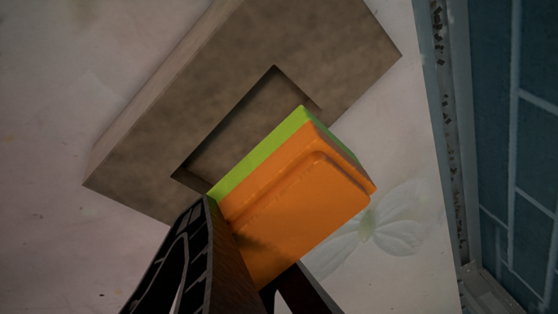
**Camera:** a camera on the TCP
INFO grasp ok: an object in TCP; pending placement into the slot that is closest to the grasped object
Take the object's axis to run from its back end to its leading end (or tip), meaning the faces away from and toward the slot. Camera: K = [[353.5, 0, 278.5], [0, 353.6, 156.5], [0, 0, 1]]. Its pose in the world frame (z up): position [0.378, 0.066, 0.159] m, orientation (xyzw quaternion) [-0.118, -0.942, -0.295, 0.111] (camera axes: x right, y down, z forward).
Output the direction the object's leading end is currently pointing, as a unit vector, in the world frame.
[-0.09, 0.00, -1.00]
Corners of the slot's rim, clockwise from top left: (273, 63), (323, 110), (225, 207), (169, 176)
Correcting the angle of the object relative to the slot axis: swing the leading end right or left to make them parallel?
Left
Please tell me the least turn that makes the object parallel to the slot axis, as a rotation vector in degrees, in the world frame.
[0, -5, 0]
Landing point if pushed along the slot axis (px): (248, 147)
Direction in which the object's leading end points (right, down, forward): [-0.19, -0.55, 0.81]
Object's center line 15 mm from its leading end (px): (272, 217)
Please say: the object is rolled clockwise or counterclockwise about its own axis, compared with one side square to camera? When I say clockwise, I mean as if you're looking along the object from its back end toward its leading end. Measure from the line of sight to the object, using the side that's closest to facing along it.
Counterclockwise
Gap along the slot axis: 29.1 mm
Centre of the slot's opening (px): (247, 143)
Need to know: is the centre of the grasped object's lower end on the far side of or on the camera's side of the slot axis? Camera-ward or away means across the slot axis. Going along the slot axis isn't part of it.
Far side
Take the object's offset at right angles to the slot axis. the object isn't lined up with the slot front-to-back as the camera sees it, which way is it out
back, away from the camera
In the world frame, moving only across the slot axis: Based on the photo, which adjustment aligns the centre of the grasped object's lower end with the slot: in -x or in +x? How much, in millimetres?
0.1 mm -x
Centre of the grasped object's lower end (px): (264, 188)
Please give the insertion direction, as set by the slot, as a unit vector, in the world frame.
[0.00, 0.00, -1.00]
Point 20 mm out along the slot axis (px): (258, 169)
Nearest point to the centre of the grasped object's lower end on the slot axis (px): (263, 183)
